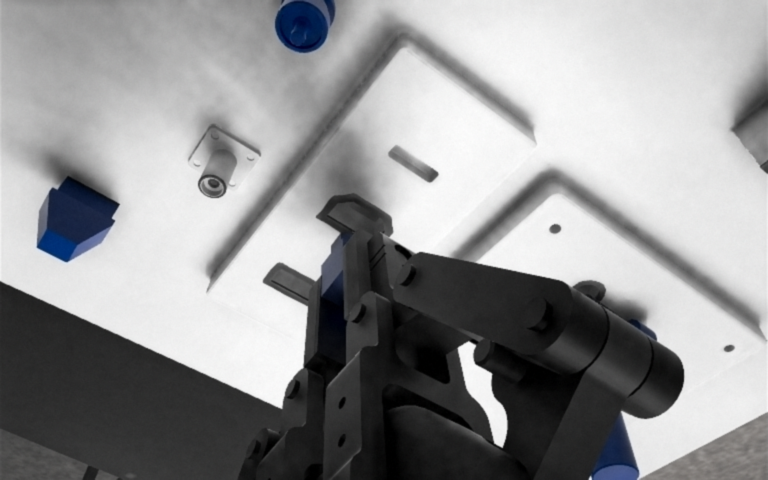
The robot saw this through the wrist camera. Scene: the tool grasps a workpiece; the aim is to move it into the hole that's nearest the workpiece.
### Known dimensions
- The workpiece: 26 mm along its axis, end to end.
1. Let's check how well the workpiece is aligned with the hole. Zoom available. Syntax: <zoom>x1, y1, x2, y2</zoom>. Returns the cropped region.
<zoom>290, 170, 420, 300</zoom>
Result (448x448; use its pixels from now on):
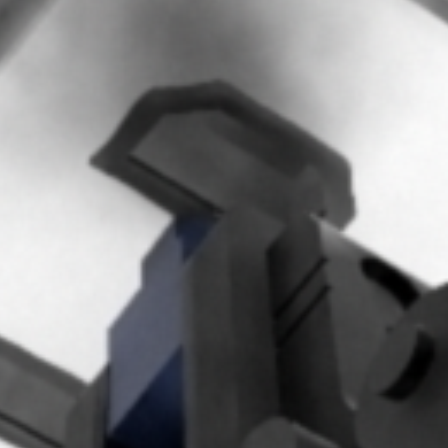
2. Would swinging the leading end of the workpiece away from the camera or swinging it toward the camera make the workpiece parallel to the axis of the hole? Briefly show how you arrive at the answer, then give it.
If it were straight, the workpiece would be seen about 40° from end-on
It's seen about 33° from end-on
Its back end leans 40 - 33 = 7° toward the camera, so its leading end points away from the camera
So: toward
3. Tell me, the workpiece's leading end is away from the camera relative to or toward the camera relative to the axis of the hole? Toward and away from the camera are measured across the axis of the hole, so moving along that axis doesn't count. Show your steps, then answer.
Leading end at (237, 271), hole at (238, 175)
Gap along the axis ≈ 5.1 mm
Pushed straight in, it lands at (241, 236)
Its miss has a component of 60.8 px away from the camera
Scale that way ≈ 8.35 px/mm
Offset = 60.8 / 8.35 = 7.3 mm
So: away
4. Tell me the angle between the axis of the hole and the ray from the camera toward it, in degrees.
38
